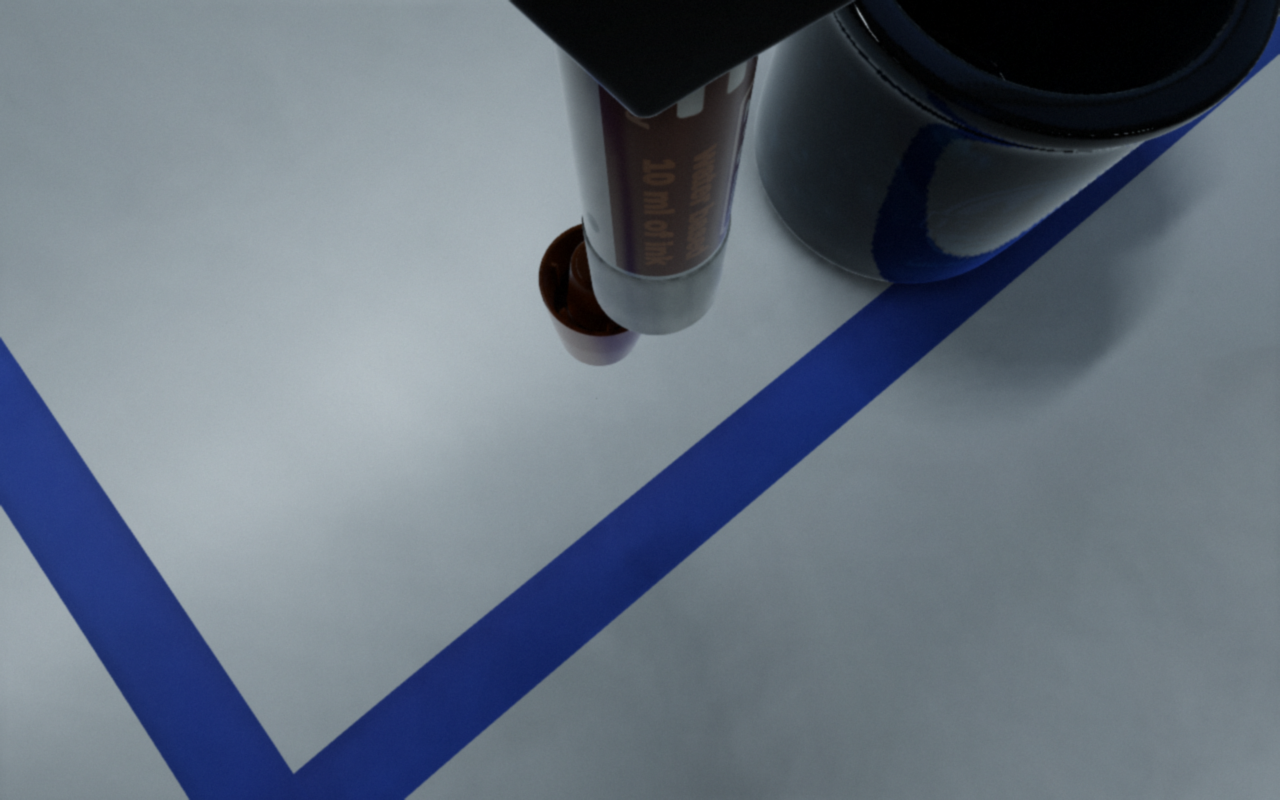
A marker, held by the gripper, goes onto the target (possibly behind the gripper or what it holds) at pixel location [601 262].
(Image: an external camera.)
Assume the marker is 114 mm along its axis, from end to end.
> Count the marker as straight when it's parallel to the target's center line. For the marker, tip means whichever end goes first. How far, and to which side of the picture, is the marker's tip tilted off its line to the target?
5° to the right

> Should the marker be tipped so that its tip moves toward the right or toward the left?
Its tip should move toward the left.

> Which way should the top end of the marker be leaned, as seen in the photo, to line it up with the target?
Right

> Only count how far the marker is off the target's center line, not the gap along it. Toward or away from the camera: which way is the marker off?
Toward the camera

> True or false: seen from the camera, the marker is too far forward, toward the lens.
True

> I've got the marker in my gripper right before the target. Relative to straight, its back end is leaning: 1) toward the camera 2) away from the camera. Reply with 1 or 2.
2

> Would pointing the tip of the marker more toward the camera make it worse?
Yes

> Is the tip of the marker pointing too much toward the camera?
Yes

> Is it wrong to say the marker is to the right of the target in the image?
No

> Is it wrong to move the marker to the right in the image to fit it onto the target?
Yes
